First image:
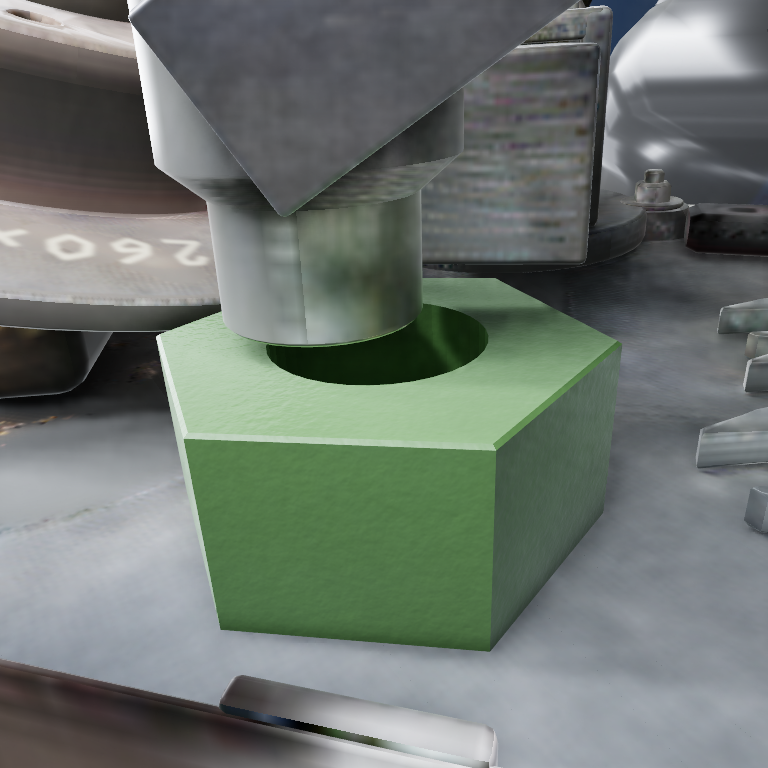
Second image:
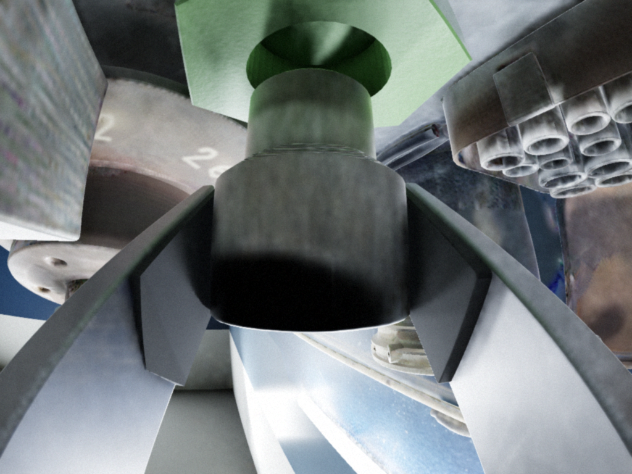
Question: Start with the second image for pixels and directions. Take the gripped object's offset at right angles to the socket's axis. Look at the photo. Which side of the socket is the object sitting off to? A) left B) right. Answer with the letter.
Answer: A
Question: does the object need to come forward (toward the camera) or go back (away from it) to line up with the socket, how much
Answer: forward, 9.8 mm
